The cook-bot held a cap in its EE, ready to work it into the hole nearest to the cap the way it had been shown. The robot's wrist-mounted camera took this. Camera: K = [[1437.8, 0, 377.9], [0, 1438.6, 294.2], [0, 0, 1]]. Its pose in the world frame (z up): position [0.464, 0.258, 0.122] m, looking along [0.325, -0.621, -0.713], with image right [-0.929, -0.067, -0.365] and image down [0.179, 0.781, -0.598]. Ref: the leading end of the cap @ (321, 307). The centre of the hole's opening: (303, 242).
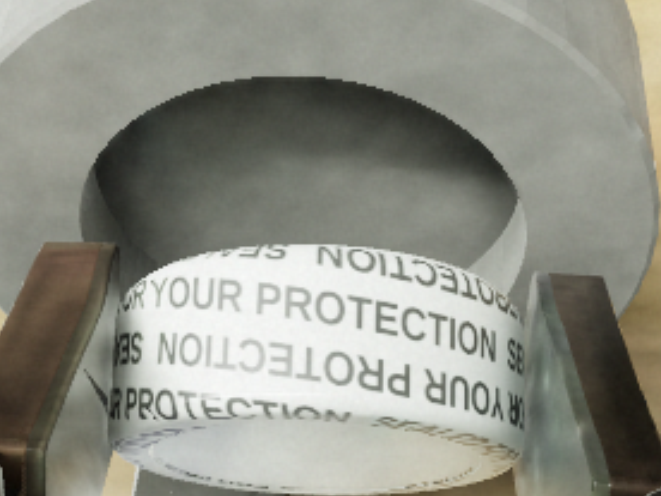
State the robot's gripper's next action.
Swing the cap's back end 21° to the near side, pivoting on its leading end. Move the cap 2.3 mm left. Then guide it straight in.
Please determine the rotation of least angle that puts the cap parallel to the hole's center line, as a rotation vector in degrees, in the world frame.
[20, 1, 8]
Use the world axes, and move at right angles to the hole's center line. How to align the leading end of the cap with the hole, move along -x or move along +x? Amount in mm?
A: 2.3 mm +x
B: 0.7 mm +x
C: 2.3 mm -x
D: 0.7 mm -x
A
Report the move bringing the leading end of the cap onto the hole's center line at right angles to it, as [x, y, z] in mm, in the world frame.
[2.3, 0.1, 0.5]
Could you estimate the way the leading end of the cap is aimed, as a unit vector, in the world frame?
[-0.09, -0.94, 0.34]
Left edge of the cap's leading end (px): (122, 299)
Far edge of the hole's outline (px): (295, 373)
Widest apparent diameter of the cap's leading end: 398 px
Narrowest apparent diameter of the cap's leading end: 122 px
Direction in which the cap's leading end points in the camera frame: [0.02, -0.95, 0.32]
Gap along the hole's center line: 8.8 mm
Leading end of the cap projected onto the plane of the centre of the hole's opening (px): (325, 240)
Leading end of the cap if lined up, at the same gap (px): (298, 309)
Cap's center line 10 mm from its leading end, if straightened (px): (316, 390)
